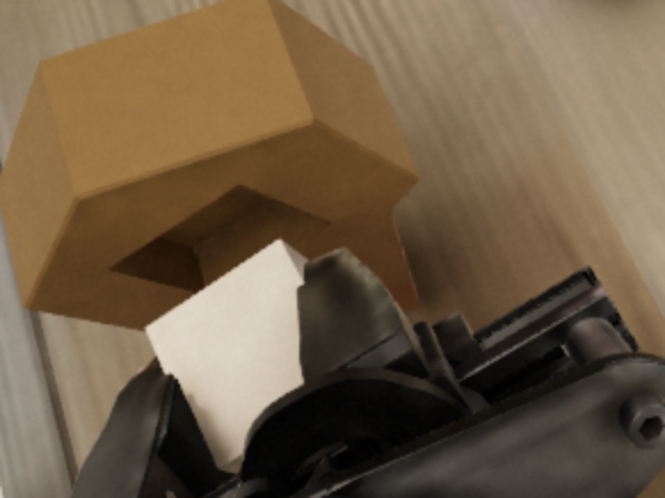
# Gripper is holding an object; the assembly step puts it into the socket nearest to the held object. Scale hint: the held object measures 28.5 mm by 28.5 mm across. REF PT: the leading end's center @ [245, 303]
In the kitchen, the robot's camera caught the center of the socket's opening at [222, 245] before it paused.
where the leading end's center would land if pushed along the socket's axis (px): [223, 238]
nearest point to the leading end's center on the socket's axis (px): [243, 309]
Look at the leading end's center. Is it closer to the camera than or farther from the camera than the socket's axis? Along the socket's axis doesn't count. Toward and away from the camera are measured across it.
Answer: closer
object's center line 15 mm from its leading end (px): [280, 373]
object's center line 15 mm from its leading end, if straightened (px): [270, 379]
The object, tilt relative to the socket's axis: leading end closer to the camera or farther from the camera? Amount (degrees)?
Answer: farther, 4 degrees
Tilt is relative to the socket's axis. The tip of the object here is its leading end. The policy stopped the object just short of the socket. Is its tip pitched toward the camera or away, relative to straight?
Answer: Its tip is pitched away from the camera.
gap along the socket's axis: 13.6 mm
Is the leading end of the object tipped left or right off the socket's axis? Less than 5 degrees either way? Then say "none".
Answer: left
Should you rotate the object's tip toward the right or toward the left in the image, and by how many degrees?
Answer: Toward the right, 8°
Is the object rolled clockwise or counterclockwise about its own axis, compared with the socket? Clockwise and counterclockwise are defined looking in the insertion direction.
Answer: clockwise
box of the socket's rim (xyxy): [106, 184, 332, 295]
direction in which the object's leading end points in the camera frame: [-0.40, -0.80, 0.45]
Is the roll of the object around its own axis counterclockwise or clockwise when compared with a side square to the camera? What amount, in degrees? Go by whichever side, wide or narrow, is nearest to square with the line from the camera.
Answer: counterclockwise, 15 degrees
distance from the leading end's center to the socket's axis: 2.8 mm
